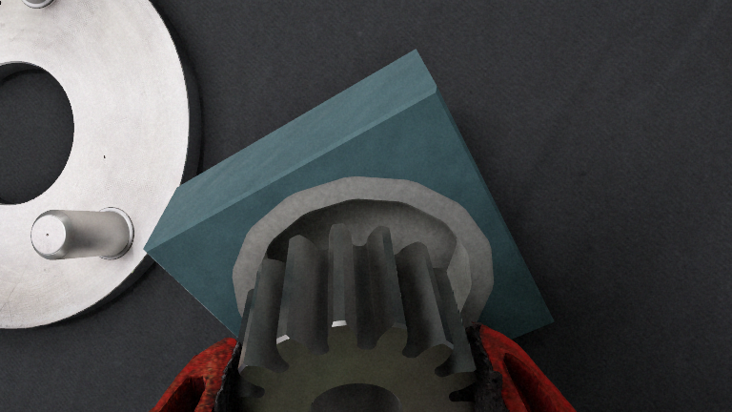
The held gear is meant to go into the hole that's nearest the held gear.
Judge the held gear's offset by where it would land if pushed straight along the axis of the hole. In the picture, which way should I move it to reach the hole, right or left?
right
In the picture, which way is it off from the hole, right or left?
left
